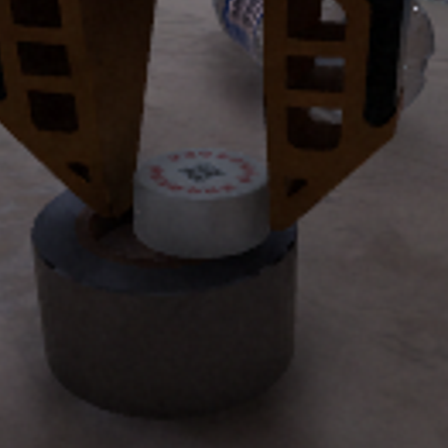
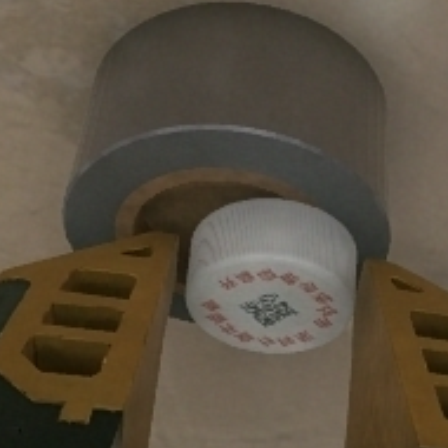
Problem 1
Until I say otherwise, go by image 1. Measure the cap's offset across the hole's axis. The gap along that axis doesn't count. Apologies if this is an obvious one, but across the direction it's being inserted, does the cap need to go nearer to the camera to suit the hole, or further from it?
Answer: further
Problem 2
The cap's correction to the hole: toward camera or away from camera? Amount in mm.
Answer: Away from camera, 3 mm.
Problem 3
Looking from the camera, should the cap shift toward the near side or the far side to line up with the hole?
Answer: Far side
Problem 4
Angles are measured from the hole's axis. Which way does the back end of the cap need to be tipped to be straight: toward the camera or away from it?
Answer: The back end needs to be tipped toward the camera.
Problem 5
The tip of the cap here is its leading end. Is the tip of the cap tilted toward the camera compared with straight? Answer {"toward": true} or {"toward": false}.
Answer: {"toward": true}
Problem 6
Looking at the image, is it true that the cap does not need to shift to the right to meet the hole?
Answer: Yes
